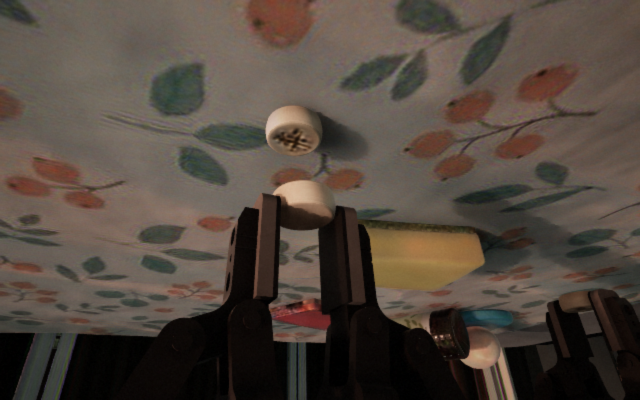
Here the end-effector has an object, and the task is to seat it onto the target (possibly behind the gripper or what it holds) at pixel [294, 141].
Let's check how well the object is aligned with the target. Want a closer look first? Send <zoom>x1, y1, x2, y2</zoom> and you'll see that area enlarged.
<zoom>210, 80, 370, 240</zoom>
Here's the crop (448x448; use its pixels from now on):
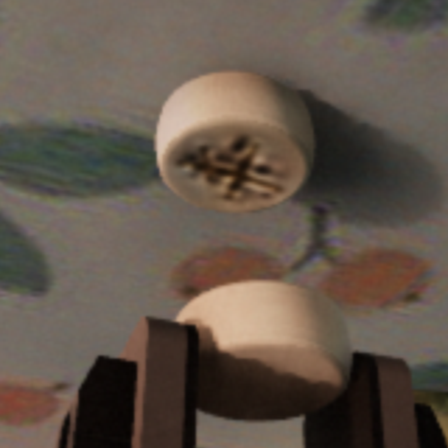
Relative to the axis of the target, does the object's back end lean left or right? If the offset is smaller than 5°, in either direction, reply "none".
none
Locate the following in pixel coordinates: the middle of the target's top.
(235, 170)
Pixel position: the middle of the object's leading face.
(260, 323)
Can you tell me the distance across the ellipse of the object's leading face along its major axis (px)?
171
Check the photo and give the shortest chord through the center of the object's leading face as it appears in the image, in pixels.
88
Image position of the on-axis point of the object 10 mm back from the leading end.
(262, 386)
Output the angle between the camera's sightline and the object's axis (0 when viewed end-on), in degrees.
59
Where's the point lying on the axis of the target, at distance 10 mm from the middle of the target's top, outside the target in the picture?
(235, 223)
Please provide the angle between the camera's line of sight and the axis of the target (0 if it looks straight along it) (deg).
51
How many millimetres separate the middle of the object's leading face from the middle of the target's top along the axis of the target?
28.5 mm
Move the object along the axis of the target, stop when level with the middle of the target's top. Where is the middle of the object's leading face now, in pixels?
(258, 163)
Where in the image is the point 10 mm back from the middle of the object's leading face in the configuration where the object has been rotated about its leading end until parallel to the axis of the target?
(261, 386)
